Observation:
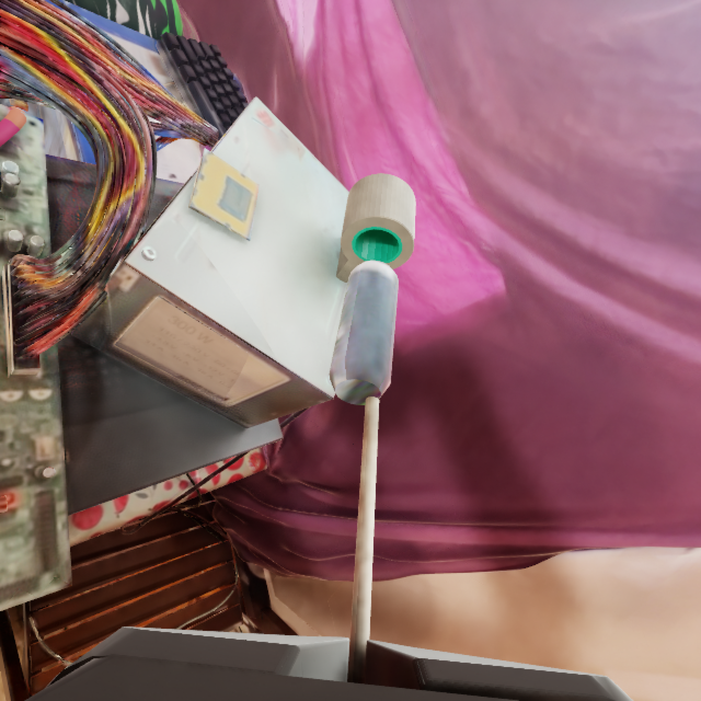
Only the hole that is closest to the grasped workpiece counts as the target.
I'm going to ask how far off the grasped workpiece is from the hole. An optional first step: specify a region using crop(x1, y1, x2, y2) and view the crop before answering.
crop(150, 120, 540, 510)
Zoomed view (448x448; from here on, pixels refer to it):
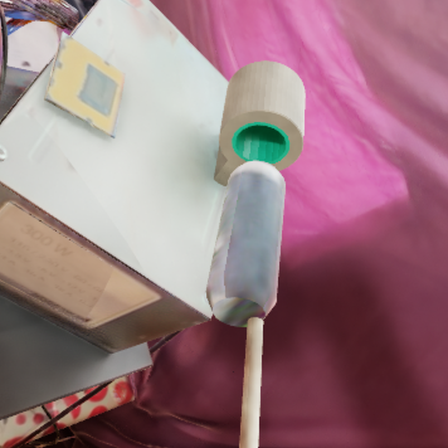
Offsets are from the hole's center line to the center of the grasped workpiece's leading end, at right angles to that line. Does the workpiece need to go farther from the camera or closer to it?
Farther from the camera, by 15.3 mm.
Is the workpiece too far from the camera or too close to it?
Too close to the camera, by 15.3 mm.
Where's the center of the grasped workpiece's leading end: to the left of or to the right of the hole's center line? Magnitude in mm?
0.2 mm right
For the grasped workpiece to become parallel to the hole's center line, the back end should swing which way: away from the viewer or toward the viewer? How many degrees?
8° away
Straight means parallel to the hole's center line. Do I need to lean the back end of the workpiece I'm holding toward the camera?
No.
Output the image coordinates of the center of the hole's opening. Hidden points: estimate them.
(260, 144)
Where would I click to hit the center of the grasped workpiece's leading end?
(257, 177)
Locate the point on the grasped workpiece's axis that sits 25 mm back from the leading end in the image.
(252, 223)
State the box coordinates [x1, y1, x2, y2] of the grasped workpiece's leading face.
[234, 158, 281, 195]
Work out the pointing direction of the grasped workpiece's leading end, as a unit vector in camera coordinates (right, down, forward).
[0.11, -0.77, 0.63]
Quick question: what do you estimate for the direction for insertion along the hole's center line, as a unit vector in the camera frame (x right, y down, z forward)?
[0.10, -0.85, 0.52]
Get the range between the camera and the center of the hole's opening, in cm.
21.7 cm
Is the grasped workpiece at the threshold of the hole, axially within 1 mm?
No
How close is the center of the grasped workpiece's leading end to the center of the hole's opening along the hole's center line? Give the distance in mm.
34.0 mm
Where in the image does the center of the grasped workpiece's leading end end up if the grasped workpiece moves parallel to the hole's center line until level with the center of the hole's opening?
(263, 118)
